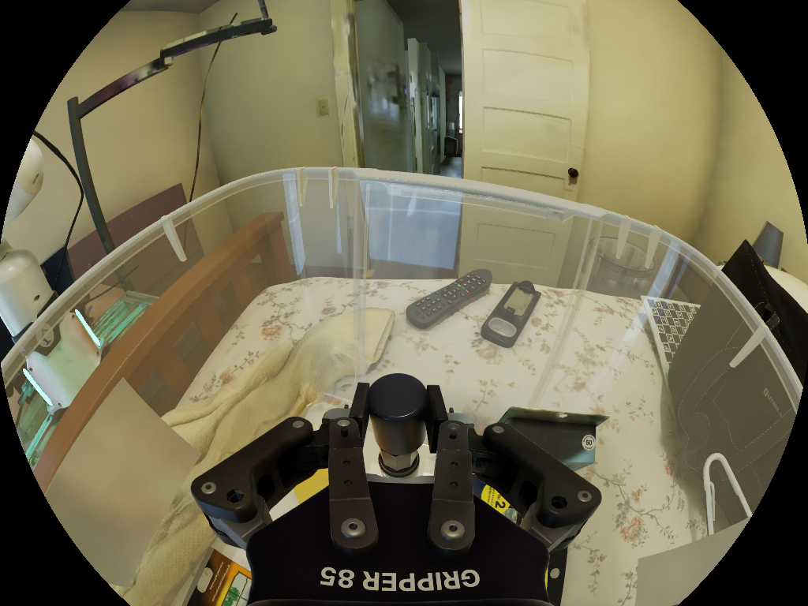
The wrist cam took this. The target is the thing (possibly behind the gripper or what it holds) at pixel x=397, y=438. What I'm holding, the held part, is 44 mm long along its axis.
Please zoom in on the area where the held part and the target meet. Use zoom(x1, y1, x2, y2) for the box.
zoom(340, 390, 440, 490)
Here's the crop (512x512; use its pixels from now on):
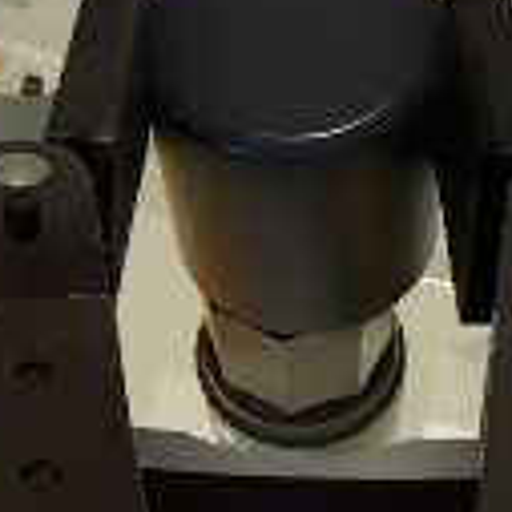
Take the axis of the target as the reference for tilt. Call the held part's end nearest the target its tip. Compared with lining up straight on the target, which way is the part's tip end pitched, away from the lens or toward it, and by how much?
Toward the lens, 4°
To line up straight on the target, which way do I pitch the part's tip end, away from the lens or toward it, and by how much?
Away from the lens, 4°
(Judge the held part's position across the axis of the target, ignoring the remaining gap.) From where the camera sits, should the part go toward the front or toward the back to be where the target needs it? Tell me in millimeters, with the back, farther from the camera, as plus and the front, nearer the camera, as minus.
+2 mm
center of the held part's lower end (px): x=306, y=219
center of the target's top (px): x=291, y=247
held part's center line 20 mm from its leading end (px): x=299, y=139
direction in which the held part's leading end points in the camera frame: [0.03, 0.82, 0.56]
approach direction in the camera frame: [0.02, 0.79, 0.62]
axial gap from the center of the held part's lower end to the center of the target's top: 13 mm
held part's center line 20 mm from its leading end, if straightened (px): x=301, y=148
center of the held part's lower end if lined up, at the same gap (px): x=287, y=208
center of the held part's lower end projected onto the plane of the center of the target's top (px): x=309, y=257
